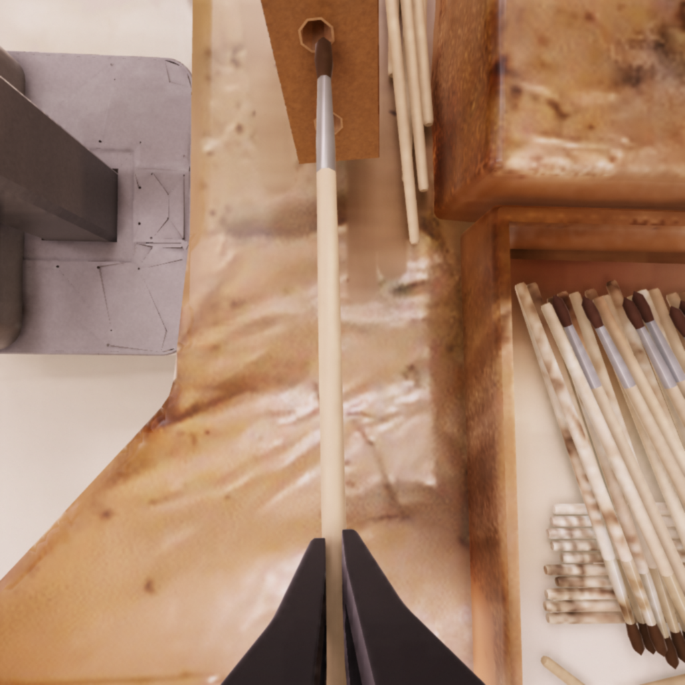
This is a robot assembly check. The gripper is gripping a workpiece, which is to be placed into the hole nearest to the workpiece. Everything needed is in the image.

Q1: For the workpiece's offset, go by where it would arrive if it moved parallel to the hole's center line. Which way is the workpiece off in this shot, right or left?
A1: It's off to the right.
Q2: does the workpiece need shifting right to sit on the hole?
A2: no
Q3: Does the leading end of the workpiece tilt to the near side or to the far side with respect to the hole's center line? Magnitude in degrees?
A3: 4.9° to the near side
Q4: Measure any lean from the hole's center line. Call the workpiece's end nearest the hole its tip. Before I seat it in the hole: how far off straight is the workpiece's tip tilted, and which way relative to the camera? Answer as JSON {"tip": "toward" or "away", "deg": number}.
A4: {"tip": "toward", "deg": 4.9}
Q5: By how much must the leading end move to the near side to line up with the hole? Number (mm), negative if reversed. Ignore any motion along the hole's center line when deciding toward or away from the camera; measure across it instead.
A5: -0.6
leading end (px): (323, 36)
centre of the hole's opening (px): (316, 35)
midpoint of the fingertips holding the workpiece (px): (333, 555)
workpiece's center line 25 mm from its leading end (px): (324, 98)
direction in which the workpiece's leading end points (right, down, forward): [-0.03, -0.96, 0.27]
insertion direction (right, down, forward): [-0.03, -0.94, 0.35]
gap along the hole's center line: 1.4 mm
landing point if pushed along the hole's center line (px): (323, 33)
